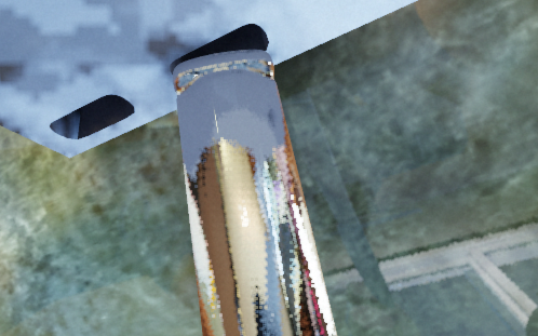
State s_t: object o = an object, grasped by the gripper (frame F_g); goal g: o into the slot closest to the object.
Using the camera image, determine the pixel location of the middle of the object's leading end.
[221, 62]
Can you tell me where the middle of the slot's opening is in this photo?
[218, 57]
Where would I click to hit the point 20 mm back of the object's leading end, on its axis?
[234, 140]
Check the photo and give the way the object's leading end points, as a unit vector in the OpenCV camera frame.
[-0.15, -0.83, 0.54]
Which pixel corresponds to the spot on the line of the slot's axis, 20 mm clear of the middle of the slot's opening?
[232, 133]
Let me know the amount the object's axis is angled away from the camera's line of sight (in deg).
44°
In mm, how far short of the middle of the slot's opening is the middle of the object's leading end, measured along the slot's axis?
1.9 mm
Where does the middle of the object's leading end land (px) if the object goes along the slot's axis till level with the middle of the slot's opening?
[219, 56]
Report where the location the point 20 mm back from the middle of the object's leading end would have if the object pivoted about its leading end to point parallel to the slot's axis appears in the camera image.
[235, 141]
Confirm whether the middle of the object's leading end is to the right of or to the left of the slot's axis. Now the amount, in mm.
Right, 0.2 mm
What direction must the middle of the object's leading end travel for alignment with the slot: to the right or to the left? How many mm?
Left, 0.2 mm
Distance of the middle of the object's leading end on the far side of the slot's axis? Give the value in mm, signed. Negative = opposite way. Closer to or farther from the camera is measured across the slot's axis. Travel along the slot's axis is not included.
-0.2
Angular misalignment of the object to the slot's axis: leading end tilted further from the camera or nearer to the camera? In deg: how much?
Further, 1°
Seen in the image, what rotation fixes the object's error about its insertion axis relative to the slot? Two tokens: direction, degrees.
anticlockwise 21
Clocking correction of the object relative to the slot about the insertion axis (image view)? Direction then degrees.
CCW 21 deg
